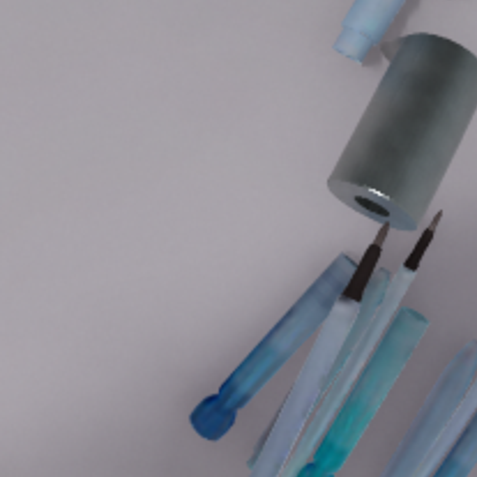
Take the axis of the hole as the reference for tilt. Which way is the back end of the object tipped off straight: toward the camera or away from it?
The back end is tipped toward the camera.

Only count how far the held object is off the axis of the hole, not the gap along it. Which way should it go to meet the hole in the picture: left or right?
Left
